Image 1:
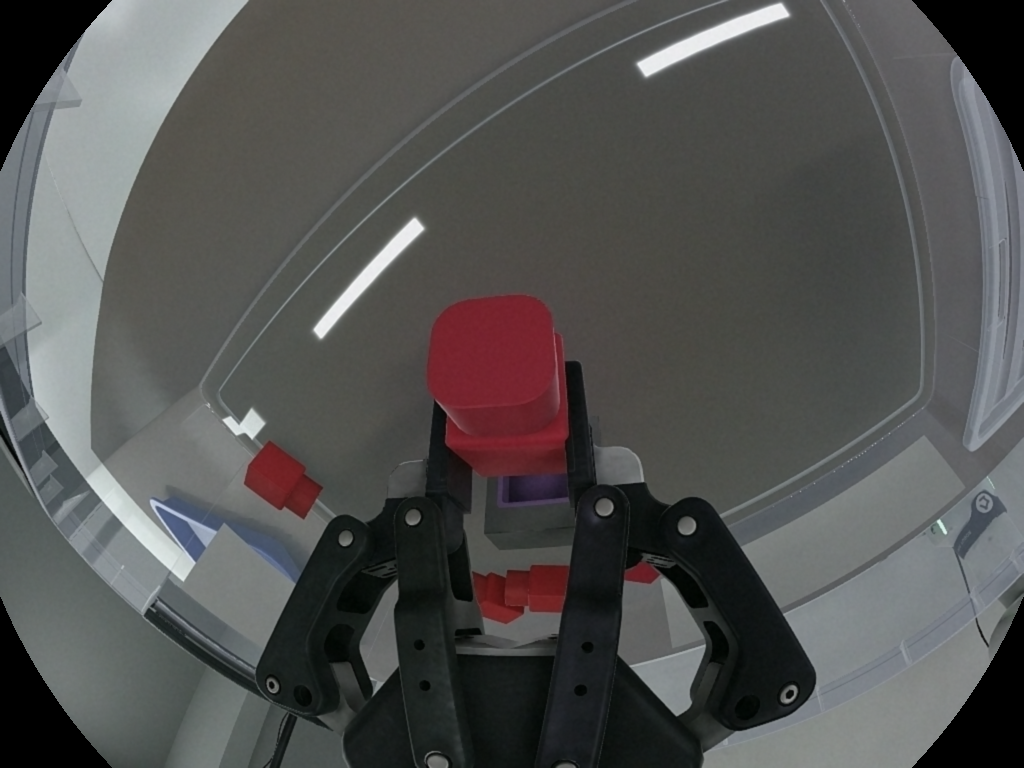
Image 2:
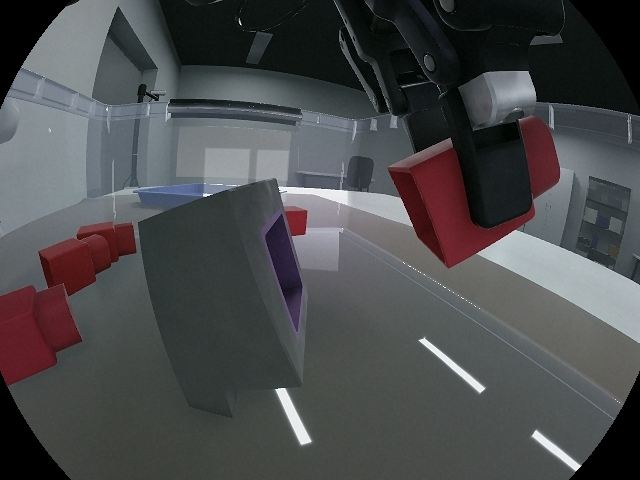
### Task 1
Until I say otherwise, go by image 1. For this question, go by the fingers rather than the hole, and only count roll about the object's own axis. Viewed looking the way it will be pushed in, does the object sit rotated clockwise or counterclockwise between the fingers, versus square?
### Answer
clockwise

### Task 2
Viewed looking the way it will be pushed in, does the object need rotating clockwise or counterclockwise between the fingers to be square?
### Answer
counterclockwise

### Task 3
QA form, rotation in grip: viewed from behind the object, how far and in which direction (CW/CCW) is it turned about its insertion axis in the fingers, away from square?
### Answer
2° CW

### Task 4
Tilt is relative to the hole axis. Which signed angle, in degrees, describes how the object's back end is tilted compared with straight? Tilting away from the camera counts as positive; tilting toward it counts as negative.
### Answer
-16°

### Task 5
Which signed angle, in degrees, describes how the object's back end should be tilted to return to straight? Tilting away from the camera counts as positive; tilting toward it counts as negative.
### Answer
+16°

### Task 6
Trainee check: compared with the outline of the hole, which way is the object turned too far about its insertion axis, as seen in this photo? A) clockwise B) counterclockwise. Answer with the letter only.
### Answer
A

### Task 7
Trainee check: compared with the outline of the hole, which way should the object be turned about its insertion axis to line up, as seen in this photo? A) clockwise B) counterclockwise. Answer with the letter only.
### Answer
B

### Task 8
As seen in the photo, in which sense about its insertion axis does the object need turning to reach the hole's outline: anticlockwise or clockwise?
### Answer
anticlockwise

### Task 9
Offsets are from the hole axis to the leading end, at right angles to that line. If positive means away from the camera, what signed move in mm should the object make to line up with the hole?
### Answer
+11.0 mm
